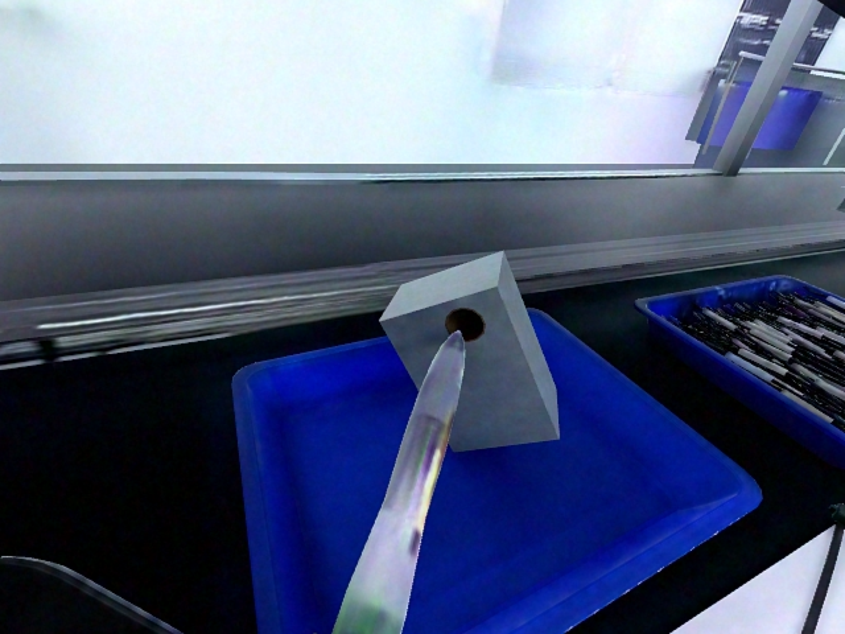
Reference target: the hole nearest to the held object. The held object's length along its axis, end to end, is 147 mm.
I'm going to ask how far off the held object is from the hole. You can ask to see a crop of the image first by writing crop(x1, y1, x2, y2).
crop(400, 240, 540, 380)
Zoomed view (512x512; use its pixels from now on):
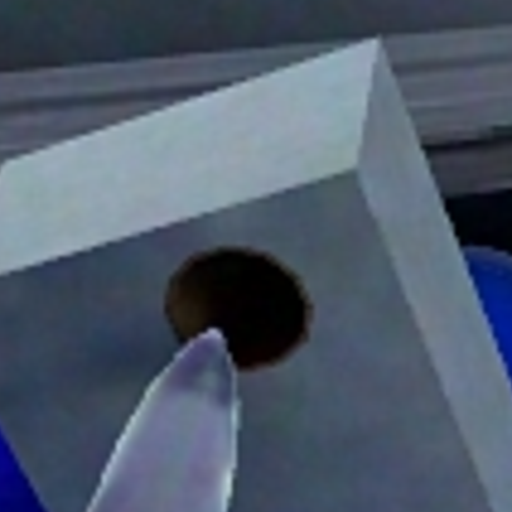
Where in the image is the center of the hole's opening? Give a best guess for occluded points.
[237, 310]
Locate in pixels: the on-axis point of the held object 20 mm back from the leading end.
[185, 430]
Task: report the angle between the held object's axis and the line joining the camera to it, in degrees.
33
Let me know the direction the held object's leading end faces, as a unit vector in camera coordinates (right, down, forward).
[0.24, -0.49, 0.84]
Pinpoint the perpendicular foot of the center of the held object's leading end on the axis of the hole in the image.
[234, 323]
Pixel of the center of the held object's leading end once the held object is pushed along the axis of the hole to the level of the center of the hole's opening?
[217, 322]
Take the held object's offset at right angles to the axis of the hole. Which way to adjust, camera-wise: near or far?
Near.
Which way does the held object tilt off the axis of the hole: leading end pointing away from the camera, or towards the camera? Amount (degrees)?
1° away
